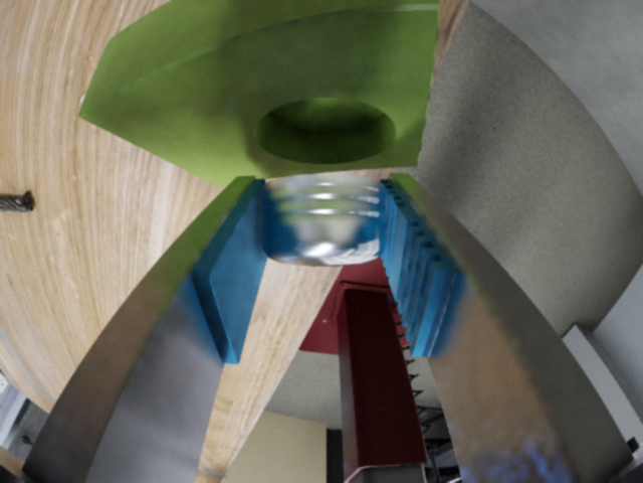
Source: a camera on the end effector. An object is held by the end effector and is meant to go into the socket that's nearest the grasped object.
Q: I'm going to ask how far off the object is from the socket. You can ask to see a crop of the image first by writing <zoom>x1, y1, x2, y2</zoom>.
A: <zoom>200, 30, 470, 300</zoom>
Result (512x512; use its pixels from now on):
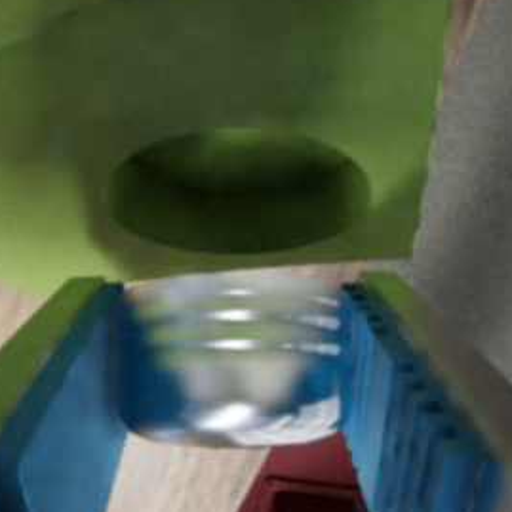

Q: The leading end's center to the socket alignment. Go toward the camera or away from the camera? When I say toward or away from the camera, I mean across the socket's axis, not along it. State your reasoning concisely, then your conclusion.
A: Leading end at [234, 300], socket at [237, 204]
Gap along the axis ≈ 12.7 mm
Pushed straight in, it lands at [233, 221]
Its miss has a component of 16.9 px away from the camera
Scale that way ≈ 2.99 px/mm
Offset = 16.9 / 2.99 = 5.7 mm
=> toward

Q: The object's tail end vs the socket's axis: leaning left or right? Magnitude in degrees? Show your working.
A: Leading end at [234, 300]
20 mm back along its center line: [234, 438]
If it were straight, that would be at [236, 438]
The difference has a component of 1.3 px left
At about 7.05 px/mm, that's 1.3 / 7.05 = 0.2 mm
Its tail end leans asin(0.2 / 20) = 1° that way, so its leading end points right
=> left, 1°

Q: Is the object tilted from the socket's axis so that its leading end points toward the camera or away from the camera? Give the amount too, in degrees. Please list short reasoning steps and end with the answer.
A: If it were straight, the object would be seen about 73° from end-on
It's seen about 79° from end-on
Its tail end leans 79 - 73 = 6° away from the camera, so its leading end points toward the camera
=> toward, 6°

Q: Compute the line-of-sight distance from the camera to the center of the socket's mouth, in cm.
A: 7.9 cm

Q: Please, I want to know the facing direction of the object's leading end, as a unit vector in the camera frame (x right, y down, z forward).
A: [0.00, -1.00, 0.01]

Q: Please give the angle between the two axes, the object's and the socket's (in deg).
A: 6°
